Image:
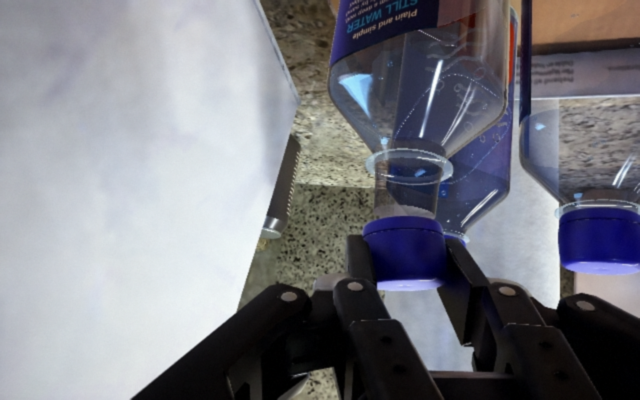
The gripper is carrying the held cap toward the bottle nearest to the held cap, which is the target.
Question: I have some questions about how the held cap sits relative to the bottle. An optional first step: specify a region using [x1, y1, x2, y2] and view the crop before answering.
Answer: [330, 170, 470, 310]
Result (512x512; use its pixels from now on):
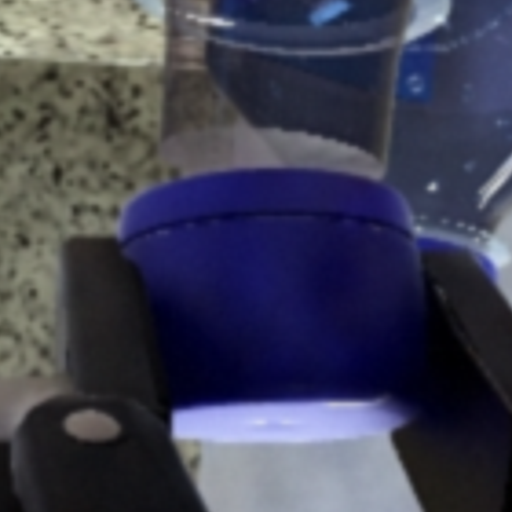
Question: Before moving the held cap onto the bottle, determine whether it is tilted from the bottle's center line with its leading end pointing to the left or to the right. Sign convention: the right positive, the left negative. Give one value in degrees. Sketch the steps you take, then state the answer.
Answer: Leading end at x=261, y=208
20 mm back along its center line: x=271, y=405
If it were straight, that would be at x=242, y=404
The difference has a component of 29.0 px to the right
At about 10.39 px/mm, that's 29.0 / 10.39 = 2.8 mm
Its back end leans asin(2.8 / 20) = 8° that way, so its leading end points to the left
=> -8
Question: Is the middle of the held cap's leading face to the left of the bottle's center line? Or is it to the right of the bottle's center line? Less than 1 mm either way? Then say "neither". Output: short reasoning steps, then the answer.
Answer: Leading end at x=261, y=208, bottle at x=269, y=163
Gap along the axis ≈ 4.4 mm
Pushed straight on, it lands at x=265, y=167
Its miss has a component of 3.6 px to the left
Scale that way ≈ 9.95 px/mm
Offset = 3.6 / 9.95 = 0.4 mm
=> neither
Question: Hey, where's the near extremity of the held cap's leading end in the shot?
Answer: x=265, y=165
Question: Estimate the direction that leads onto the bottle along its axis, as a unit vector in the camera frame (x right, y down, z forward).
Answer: [0.15, -0.95, 0.29]
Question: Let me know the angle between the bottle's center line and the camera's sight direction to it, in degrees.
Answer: 74
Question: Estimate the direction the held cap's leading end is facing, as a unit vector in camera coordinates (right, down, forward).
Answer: [0.01, -0.94, 0.33]
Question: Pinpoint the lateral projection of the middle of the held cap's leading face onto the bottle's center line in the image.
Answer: x=265, y=205
